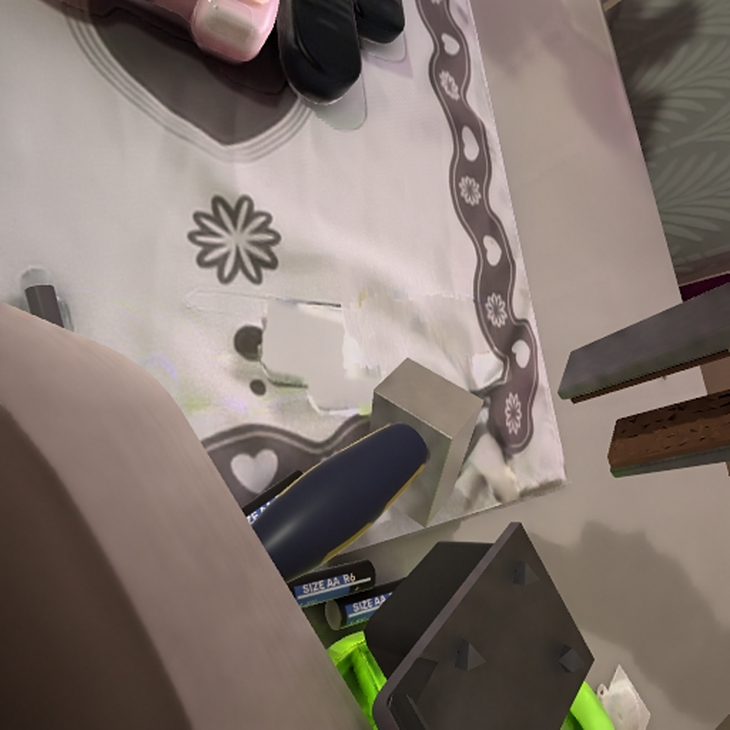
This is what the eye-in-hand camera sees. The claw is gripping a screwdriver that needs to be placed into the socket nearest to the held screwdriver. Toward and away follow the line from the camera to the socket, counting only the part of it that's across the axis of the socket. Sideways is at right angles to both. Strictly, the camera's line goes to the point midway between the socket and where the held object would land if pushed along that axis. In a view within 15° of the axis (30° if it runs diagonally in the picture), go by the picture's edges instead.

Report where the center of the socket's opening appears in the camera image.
[406, 444]
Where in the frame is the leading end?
[411, 442]
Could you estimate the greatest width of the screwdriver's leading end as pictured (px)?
50
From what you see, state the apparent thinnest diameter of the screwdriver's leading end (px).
27
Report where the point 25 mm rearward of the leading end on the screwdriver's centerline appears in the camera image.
[368, 476]
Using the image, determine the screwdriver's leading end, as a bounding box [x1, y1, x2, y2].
[393, 420, 430, 463]
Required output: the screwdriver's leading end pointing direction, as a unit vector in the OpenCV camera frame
[0.70, -0.43, 0.57]
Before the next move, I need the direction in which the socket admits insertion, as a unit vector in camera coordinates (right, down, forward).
[0.61, -0.55, 0.58]
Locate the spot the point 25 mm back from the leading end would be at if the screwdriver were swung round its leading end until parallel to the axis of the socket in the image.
[374, 483]
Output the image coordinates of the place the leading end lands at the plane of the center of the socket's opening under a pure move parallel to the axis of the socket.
[424, 427]
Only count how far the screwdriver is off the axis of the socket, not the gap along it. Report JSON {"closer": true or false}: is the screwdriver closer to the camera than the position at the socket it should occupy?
{"closer": true}
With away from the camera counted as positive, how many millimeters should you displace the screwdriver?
18.7 mm
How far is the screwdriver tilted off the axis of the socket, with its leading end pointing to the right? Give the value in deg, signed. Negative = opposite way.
9
